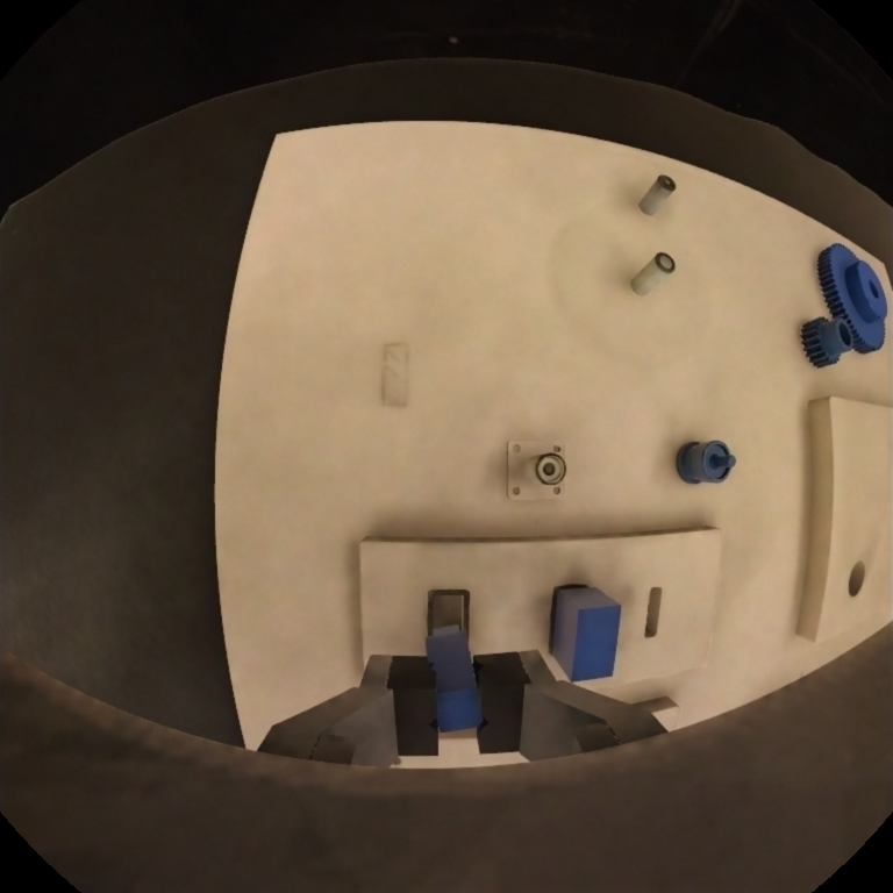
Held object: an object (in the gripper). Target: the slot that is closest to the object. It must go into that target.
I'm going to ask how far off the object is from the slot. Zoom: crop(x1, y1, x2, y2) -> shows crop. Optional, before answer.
crop(350, 540, 560, 750)
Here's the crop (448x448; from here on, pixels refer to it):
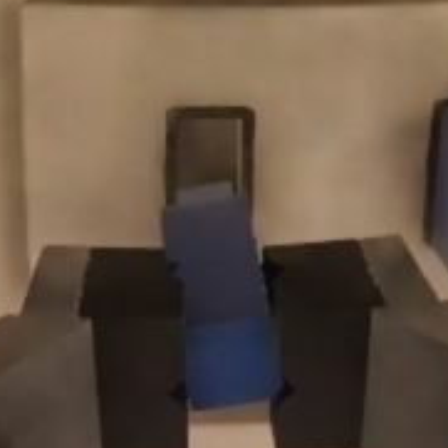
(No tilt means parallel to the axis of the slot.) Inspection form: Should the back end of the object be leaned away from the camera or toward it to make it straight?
The back end should be leaned 2° away from the camera.
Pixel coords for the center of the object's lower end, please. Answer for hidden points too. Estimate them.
[217, 252]
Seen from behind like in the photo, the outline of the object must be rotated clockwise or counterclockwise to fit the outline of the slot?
clockwise
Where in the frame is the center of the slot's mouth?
[209, 189]
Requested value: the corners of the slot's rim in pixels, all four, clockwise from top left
[176, 117], [243, 117], [240, 255], [176, 256]
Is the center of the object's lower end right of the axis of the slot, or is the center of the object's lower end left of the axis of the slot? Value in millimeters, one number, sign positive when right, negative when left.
0.3
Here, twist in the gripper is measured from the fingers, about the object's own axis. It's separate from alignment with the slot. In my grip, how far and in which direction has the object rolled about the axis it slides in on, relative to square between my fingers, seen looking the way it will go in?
10° counterclockwise
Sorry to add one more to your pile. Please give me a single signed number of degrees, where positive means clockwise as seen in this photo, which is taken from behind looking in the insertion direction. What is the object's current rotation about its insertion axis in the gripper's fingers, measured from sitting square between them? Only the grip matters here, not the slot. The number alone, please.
-10
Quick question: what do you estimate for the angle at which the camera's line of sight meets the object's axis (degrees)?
25°
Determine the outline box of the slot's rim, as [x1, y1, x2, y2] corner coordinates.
[176, 117, 243, 256]
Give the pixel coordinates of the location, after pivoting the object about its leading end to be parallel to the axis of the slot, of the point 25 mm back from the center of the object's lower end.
[229, 363]
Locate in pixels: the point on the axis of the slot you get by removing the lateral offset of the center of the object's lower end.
[212, 225]
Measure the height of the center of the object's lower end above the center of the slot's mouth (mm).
11.7 mm
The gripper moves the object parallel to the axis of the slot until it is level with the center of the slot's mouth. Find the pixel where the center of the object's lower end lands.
[213, 214]
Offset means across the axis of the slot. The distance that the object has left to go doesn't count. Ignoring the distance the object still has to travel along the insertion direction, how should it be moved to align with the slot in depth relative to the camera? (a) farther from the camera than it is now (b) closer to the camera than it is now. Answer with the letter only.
b
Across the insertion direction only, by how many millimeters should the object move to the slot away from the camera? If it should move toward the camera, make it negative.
-3.8 mm
